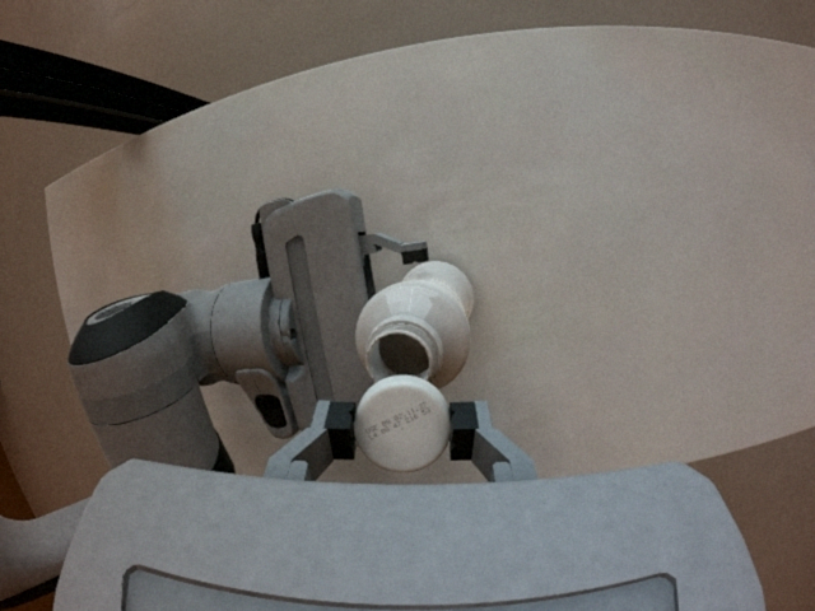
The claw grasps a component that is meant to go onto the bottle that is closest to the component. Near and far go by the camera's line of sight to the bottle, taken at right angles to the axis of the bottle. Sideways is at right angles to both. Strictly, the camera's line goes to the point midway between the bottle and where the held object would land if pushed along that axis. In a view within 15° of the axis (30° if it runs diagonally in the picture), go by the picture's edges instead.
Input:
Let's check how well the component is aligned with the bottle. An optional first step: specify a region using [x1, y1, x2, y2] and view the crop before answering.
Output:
[320, 280, 540, 500]
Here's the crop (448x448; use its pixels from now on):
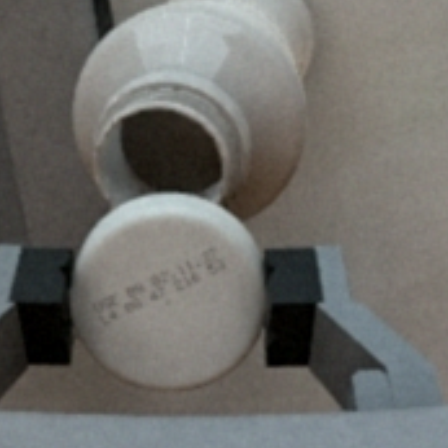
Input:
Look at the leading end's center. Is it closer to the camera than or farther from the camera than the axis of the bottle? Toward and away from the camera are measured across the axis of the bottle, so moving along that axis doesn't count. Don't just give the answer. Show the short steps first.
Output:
Leading end at (170, 284), bottle at (160, 170)
Gap along the axis ≈ 33.0 mm
Pushed straight on, it lands at (194, 222)
Its miss has a component of 32.2 px farther from the camera
Scale that way ≈ 3.84 px/mm
Offset = 32.2 / 3.84 = 8.4 mm
=> farther
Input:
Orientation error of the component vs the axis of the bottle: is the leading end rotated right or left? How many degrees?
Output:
left, 4°
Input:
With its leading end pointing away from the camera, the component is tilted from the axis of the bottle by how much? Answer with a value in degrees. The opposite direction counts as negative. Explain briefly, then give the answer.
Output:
Leading end at (170, 284)
10 mm back along its center line: (168, 300)
If it were straight, that would be at (160, 308)
The difference has a component of 9.7 px closer to the camera
At about 4.42 px/mm, that's 9.7 / 4.42 = 2.2 mm
Its rear end leans asin(2.2 / 10) = 13° that way, so its leading end points farther from the camera
=> 13
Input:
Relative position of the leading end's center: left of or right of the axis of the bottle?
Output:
right
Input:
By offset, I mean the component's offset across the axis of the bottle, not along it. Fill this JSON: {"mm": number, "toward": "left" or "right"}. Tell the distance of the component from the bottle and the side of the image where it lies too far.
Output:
{"mm": 12.8, "toward": "right"}
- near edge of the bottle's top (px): (188, 109)
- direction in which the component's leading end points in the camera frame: [0.02, -0.03, 1.00]
